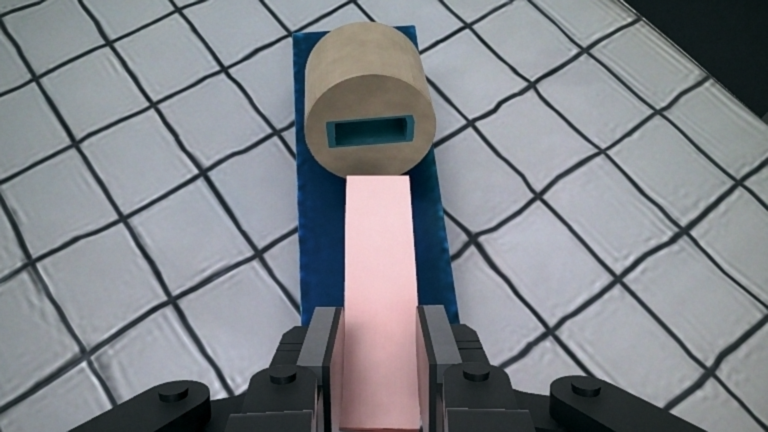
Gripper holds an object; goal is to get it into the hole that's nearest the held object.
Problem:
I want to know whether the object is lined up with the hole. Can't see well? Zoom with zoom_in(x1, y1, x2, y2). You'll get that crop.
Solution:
zoom_in(220, 0, 590, 370)
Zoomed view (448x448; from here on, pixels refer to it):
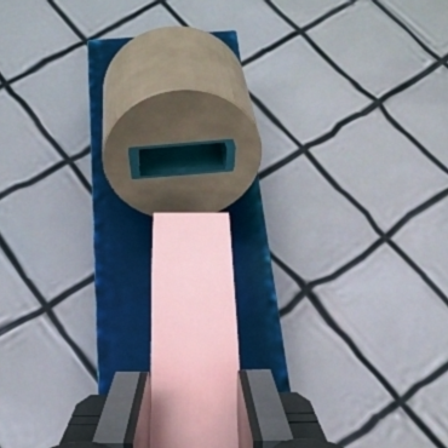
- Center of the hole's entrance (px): (182, 159)
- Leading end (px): (191, 216)
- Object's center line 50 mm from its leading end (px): (193, 407)
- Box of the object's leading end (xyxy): [153, 211, 229, 220]
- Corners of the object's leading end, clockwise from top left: (153, 212), (229, 211), (228, 219), (154, 220)
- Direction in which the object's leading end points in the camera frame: [-0.01, -0.86, 0.51]
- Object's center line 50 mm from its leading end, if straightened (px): (211, 373)
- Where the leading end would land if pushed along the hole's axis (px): (185, 166)

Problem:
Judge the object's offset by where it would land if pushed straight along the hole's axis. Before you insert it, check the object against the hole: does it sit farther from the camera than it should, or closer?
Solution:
Farther

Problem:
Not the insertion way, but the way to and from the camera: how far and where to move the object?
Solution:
2.3 mm closer to the camera

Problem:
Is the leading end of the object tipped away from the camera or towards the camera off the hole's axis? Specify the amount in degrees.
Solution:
Towards, 16°

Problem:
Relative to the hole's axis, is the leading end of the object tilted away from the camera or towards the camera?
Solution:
Towards

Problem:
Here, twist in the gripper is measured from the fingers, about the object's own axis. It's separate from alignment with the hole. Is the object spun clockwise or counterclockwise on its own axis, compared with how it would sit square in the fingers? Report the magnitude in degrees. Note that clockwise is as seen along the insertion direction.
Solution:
Counterclockwise, 1°

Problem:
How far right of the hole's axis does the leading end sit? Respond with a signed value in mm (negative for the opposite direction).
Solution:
0.5

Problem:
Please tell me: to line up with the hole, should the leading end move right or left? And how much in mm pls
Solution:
Left, 0.5 mm

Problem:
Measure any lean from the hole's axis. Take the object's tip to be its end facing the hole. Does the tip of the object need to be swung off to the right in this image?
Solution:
No.

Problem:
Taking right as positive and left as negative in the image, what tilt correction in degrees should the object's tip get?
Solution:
-5°
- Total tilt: 17°
